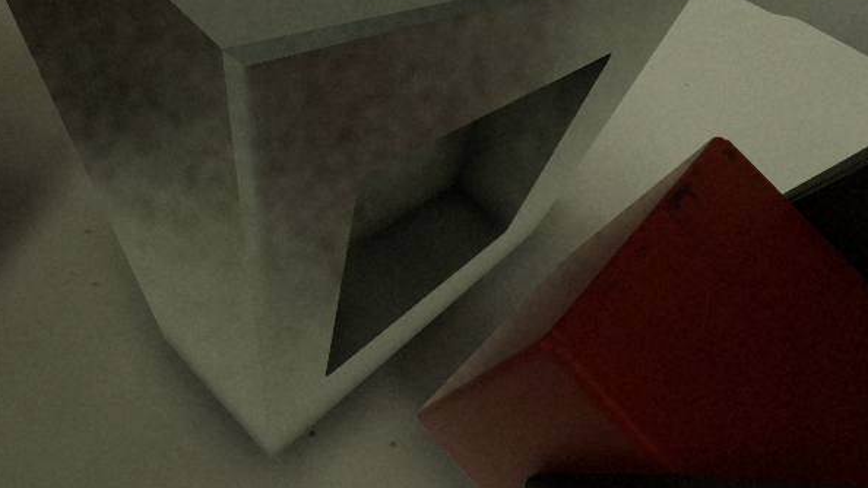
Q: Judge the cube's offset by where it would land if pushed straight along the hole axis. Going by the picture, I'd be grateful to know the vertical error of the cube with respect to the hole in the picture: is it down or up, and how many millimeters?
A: Up, 2.7 mm
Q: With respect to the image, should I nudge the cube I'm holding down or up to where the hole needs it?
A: down
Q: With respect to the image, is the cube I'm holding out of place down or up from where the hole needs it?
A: up
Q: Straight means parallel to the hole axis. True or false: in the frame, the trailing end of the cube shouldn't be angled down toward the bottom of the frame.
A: True
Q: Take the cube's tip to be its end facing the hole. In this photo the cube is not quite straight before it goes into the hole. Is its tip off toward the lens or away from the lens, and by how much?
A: Toward the lens, 6°
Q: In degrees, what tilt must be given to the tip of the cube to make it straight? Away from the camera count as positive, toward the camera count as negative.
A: +6°
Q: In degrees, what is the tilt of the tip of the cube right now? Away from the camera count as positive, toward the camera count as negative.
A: -6°
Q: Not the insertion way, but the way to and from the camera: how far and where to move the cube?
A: 2.9 mm closer to the camera
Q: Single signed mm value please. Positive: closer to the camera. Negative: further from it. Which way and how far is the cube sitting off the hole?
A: -2.9
